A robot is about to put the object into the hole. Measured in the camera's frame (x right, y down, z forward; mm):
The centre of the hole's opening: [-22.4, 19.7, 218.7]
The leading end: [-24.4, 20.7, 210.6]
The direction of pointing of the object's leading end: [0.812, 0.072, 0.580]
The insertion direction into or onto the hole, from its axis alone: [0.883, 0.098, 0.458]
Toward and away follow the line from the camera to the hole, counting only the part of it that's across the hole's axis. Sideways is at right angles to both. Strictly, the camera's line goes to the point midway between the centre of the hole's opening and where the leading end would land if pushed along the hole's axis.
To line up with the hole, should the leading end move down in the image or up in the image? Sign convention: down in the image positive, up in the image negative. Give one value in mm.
-2.0

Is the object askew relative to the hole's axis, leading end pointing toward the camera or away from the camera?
away

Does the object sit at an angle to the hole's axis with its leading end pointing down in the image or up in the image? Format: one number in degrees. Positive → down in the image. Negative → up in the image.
-2

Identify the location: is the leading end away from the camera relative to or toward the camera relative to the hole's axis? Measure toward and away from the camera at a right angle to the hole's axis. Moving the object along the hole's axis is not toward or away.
toward
